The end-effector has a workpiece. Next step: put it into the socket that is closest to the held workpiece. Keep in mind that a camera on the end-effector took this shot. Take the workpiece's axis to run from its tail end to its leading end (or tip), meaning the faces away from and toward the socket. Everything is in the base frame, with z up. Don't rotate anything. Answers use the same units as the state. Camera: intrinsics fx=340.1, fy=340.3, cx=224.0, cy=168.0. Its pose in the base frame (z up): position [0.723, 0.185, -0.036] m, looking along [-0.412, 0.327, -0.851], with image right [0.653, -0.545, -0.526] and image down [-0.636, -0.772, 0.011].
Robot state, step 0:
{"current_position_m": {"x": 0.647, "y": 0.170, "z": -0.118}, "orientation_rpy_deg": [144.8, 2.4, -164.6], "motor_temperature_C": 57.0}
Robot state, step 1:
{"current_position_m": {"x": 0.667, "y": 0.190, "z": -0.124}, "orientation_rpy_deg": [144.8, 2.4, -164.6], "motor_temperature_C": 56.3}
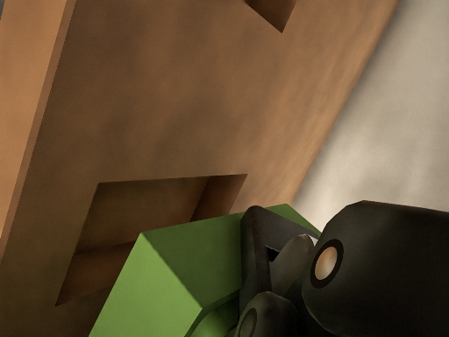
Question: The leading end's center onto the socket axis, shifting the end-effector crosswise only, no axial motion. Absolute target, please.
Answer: {"x": 0.669, "y": 0.191, "z": -0.122}
